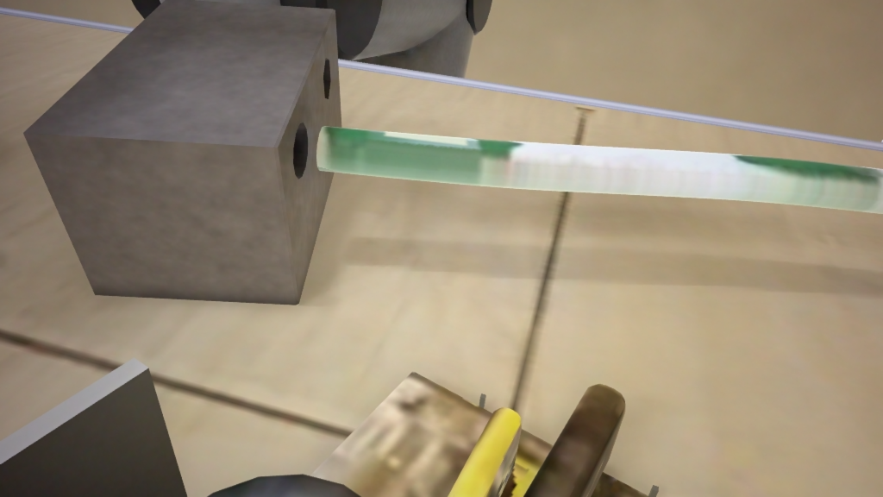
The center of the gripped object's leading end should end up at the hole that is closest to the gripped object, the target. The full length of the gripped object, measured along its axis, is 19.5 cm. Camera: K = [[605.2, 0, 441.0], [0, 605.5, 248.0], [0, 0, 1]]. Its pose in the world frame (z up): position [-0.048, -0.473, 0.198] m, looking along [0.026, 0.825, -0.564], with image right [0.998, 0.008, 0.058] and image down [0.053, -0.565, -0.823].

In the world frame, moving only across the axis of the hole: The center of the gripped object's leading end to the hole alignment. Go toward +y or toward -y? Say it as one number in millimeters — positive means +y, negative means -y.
-5.3
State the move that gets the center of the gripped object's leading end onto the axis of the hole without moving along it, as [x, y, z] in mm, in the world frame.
[0.0, -5.3, 1.7]
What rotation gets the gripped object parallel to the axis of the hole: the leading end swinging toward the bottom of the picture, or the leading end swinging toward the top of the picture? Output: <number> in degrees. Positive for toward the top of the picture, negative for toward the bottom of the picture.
-1
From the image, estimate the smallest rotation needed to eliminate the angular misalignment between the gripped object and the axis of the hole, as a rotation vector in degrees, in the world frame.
[0, -1, 1]
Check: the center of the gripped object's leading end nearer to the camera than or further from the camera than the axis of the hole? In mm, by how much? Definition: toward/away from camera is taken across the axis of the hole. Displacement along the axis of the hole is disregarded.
Further, 5.5 mm
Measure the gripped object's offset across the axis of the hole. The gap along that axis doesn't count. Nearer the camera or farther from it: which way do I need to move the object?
Nearer the camera.
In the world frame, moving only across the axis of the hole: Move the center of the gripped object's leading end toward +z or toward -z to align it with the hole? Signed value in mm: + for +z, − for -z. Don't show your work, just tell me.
1.7
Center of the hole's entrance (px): [301, 151]
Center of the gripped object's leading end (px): [321, 148]
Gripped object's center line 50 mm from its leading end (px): [561, 168]
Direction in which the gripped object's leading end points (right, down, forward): [-1.00, -0.08, -0.03]
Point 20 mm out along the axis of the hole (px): [402, 156]
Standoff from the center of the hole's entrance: 3.0 mm
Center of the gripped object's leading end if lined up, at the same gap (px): [316, 151]
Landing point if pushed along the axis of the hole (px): [306, 147]
